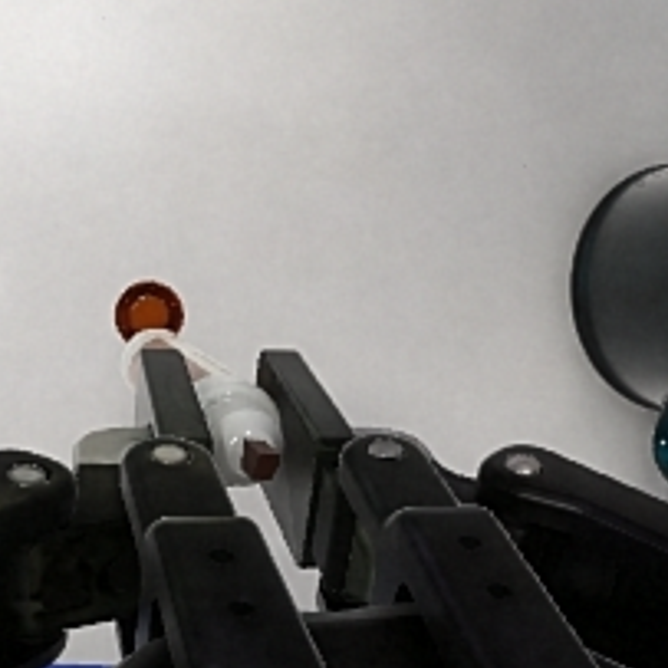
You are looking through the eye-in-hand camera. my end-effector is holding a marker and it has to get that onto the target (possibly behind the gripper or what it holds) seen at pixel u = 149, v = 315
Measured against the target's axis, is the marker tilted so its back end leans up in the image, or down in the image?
down

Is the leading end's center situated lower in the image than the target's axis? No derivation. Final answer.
yes

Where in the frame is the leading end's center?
[155, 363]

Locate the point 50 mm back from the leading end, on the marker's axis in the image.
[189, 395]

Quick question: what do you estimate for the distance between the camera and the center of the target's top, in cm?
25.2 cm

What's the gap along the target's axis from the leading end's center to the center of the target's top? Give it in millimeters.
Can't tell exactly when looking along the axis: roughly 0 to 15 mm. A side view would help.

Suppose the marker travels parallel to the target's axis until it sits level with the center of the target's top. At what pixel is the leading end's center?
[154, 362]

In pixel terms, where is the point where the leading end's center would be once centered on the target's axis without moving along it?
[150, 315]

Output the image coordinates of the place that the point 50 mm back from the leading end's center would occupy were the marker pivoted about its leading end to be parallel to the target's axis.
[164, 376]

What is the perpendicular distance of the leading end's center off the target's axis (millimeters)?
12.0 mm
